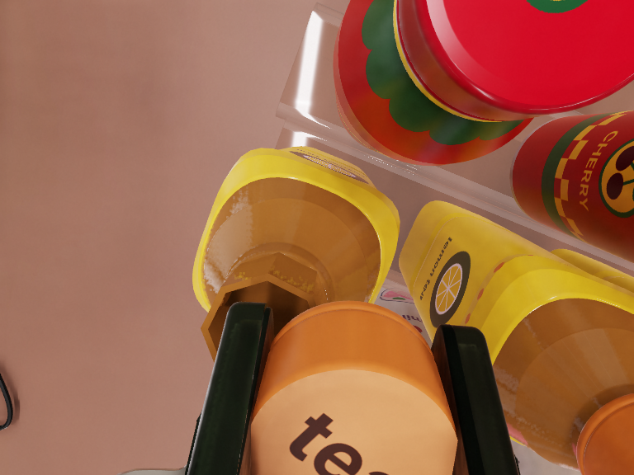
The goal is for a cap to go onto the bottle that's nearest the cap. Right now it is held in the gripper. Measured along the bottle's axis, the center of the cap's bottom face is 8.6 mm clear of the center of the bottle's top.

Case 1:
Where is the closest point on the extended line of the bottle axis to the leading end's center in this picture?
(256, 354)

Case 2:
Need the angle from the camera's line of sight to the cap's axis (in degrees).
34

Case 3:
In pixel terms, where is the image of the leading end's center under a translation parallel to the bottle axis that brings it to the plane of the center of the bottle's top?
(348, 353)

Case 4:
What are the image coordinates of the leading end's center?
(349, 375)

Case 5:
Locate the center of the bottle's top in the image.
(264, 334)

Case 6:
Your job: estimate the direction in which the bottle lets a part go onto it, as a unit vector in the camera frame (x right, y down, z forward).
[0.05, -0.22, 0.98]

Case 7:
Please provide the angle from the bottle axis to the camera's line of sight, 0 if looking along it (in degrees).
26

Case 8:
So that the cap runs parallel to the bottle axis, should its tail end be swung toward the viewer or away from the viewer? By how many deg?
5° toward

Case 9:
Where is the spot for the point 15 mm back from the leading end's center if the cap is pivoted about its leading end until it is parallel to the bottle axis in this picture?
(351, 426)

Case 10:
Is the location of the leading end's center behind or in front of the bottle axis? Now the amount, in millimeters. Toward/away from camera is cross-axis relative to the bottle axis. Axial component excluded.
1 mm behind

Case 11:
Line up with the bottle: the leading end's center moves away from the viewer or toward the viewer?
toward

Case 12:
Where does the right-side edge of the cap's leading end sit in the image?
(433, 389)

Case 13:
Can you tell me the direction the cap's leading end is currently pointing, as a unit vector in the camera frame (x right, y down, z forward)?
[0.06, -0.30, 0.95]

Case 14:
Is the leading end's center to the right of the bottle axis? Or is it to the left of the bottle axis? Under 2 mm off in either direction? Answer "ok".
right

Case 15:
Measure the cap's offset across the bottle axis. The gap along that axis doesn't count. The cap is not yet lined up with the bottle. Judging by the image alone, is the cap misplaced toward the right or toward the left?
Toward the right
